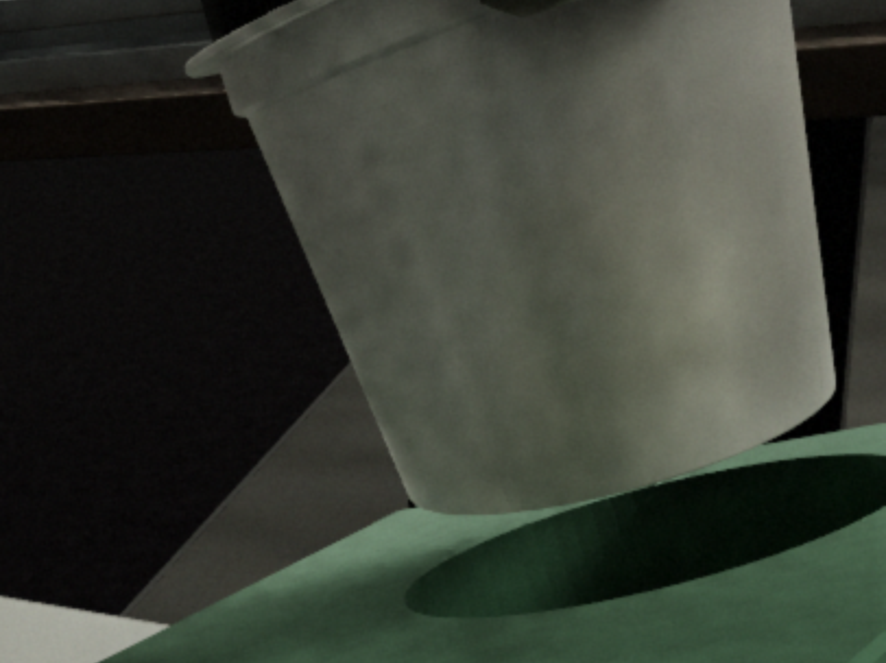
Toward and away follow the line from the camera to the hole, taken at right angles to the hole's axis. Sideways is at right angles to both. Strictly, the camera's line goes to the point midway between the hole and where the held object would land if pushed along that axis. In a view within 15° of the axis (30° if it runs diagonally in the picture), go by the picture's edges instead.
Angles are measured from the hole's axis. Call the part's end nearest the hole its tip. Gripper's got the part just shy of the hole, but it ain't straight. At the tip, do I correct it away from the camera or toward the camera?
Toward
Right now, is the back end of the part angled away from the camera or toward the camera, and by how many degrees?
Toward the camera, 6 degrees
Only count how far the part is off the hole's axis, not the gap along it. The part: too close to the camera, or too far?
Too far
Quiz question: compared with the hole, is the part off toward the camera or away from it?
Away from it
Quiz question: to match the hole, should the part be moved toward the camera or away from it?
Toward it
